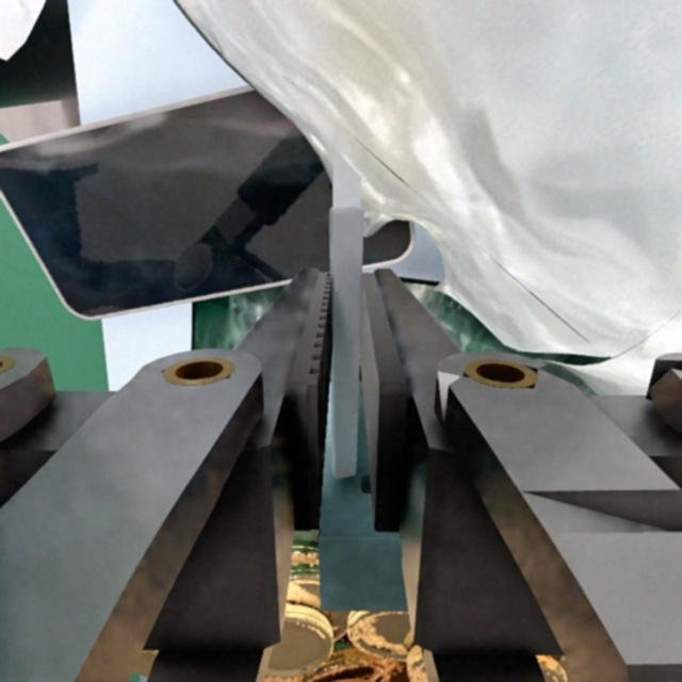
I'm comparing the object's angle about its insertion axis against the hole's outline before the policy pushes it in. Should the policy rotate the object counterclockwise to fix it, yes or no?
No.
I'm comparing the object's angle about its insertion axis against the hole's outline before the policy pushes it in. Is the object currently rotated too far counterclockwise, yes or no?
Yes.
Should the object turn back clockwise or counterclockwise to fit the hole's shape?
clockwise
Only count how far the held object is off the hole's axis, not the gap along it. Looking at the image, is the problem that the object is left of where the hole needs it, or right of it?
It's left of it.
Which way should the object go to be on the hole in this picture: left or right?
right
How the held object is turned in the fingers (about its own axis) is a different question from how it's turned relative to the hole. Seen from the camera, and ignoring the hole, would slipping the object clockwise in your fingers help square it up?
Yes
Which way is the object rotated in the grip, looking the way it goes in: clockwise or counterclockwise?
counterclockwise
